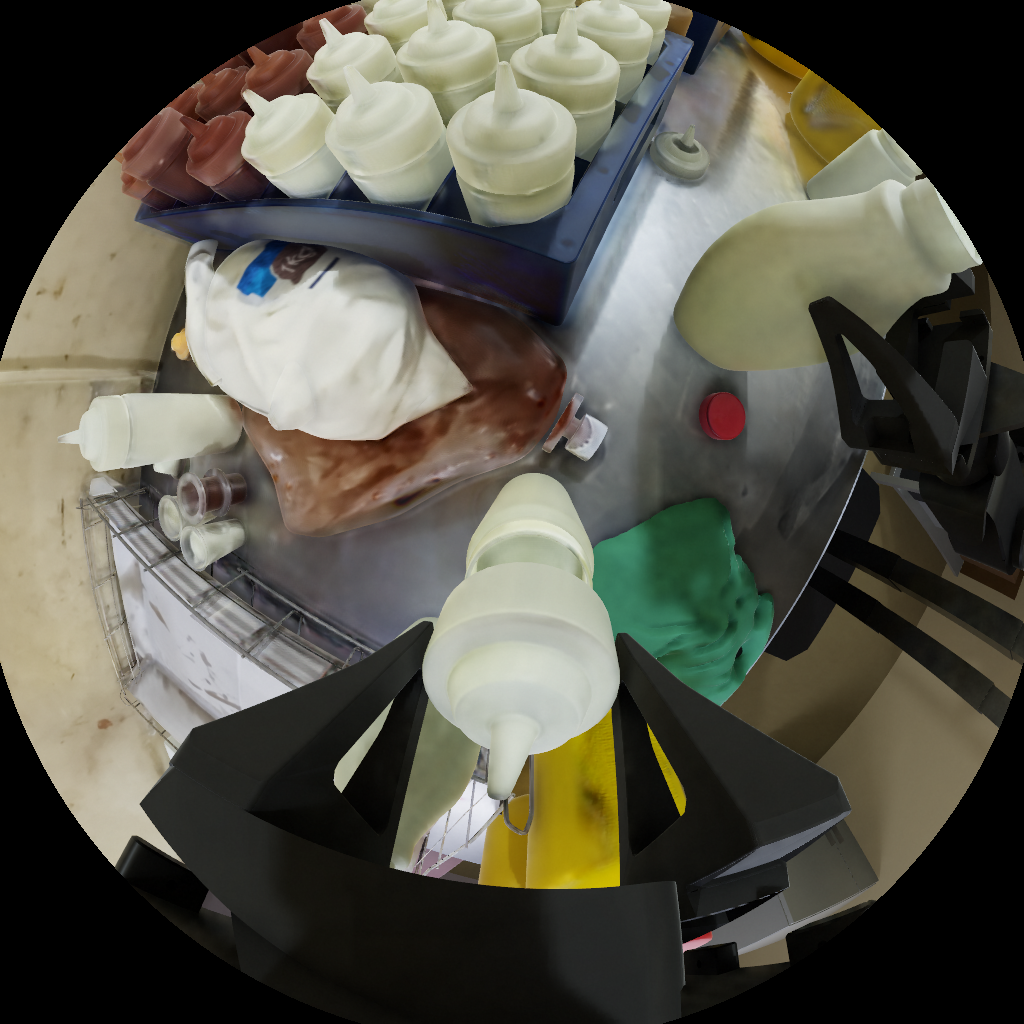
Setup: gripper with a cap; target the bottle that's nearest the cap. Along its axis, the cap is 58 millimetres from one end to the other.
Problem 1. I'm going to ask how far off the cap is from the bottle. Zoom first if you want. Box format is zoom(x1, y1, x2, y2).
zoom(360, 500, 790, 930)
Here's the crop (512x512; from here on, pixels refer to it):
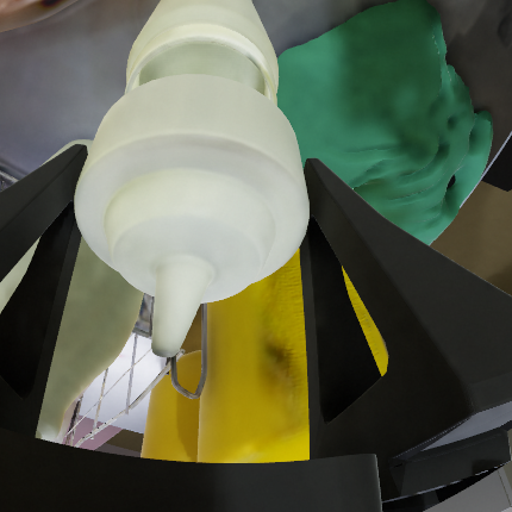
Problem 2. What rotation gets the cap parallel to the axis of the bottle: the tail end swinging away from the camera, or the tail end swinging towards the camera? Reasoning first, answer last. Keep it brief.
If it were straight, the cap would be seen about 32° from end-on
It's seen about 39° from end-on
Its tail end leans 39 - 32 = 7° away from the camera, so its leading end points towards the camera
=> Towards
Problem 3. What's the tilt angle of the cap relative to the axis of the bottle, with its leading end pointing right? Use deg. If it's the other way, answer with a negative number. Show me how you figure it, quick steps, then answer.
Leading end at (195, 164)
50 mm back along its center line: (179, 329)
If it were straight, that would be at (183, 312)
The difference has a component of 2.4 px left
At about 5.8 px/mm, that's 2.4 / 5.8 = 0.4 mm
Its tail end leans asin(0.4 / 50) = 0° that way
=> 0
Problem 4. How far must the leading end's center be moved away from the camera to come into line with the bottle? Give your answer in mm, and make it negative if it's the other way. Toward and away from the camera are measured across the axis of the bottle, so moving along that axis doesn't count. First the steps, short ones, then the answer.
Leading end at (195, 164), bottle at (200, 110)
Gap along the axis ≈ 27.9 mm
Pushed straight on, it lands at (199, 118)
Its miss has a component of 7.8 px away from the camera
Scale that way ≈ 2.8 px/mm
Offset = 7.8 / 2.8 = 2.8 mm
=> -2.8
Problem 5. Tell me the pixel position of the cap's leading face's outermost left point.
(95, 153)
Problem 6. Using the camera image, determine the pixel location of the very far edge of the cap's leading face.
(190, 232)
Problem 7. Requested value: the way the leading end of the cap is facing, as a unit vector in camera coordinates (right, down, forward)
[0.08, -0.33, 0.94]
